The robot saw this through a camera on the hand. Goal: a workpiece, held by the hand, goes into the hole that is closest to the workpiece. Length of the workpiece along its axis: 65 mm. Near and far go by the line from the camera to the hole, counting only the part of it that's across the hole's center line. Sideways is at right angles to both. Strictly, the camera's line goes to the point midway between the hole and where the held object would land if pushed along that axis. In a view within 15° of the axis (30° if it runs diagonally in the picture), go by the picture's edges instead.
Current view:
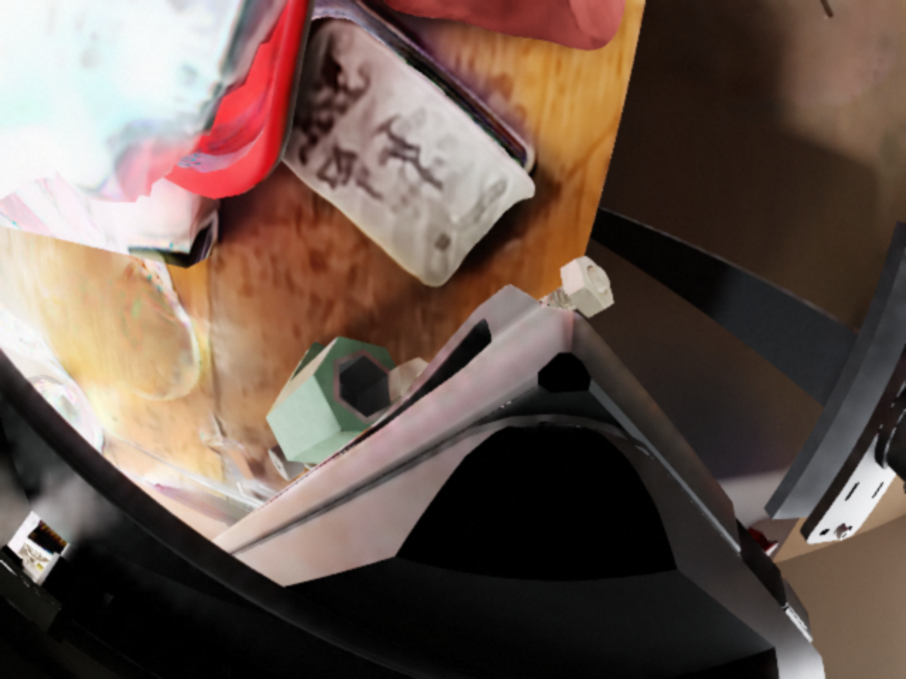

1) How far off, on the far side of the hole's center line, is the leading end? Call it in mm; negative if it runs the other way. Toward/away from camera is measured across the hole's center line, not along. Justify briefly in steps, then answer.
Leading end at [409, 391], hole at [365, 385]
Gap along the axis ≈ 2.0 mm
Pushed straight in, it lands at [405, 393]
Its miss has a component of 30.0 px away from the camera
Scale that way ≈ 2.73 px/mm
Offset = 30.0 / 2.73 = 11.0 mm
So: 11.0
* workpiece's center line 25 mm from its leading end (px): [468, 357]
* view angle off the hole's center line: 38°
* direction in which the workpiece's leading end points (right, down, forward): [-0.64, 0.42, 0.64]
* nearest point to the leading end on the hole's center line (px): [368, 382]
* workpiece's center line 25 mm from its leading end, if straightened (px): [468, 357]
